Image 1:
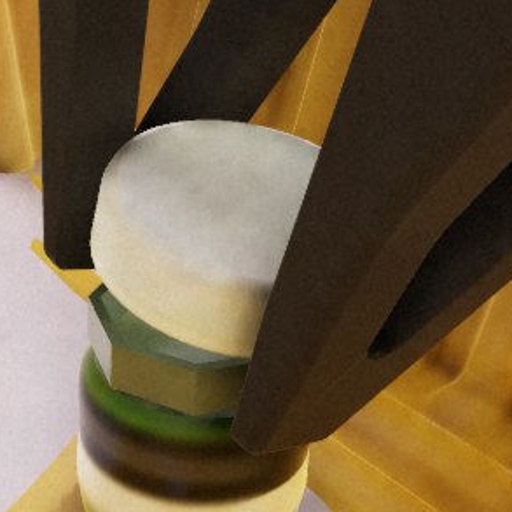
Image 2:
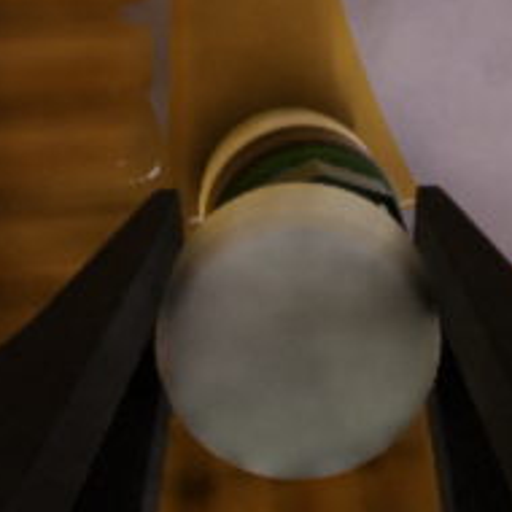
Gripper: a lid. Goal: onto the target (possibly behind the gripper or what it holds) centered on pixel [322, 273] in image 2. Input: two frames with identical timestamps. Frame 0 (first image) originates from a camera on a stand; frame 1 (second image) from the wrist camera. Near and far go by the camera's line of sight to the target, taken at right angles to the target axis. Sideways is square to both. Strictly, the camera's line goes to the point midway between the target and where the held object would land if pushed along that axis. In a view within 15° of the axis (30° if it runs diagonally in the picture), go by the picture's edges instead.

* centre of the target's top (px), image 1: (201, 303)
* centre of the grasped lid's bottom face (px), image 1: (233, 261)
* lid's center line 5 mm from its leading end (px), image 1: (243, 226)
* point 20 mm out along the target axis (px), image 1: (209, 149)
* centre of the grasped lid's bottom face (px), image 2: (299, 308)
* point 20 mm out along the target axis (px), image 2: (361, 357)
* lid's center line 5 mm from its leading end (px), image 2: (298, 332)
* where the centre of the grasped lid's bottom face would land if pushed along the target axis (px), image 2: (288, 278)
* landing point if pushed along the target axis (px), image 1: (229, 319)

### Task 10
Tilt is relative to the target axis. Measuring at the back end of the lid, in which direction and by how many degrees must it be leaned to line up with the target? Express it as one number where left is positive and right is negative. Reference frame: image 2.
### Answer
-11°

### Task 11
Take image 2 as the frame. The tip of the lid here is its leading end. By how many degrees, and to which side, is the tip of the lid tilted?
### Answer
11° to the right

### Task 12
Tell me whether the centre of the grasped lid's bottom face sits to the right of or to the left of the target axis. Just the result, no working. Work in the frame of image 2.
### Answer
left

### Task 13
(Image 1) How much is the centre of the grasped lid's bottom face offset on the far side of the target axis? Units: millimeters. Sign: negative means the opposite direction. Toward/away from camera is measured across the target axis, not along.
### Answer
-3.2

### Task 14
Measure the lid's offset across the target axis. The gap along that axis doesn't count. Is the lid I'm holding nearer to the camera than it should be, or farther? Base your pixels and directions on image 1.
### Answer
It's nearer than it should be.

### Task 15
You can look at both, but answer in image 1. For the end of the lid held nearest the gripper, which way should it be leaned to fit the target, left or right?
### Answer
left
